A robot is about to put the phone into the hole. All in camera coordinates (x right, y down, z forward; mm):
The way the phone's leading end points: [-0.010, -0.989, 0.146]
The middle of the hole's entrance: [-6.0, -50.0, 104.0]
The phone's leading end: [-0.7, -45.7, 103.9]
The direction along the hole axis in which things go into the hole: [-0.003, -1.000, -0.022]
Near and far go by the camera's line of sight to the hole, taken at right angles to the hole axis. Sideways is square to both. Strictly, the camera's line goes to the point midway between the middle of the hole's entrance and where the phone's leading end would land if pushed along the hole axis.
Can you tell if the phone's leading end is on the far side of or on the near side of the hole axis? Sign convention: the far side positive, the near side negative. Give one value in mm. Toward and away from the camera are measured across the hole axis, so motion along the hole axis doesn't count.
0
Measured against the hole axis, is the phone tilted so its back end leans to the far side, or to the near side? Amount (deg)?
Near side, 10°
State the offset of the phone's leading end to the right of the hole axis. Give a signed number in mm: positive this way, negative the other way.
5
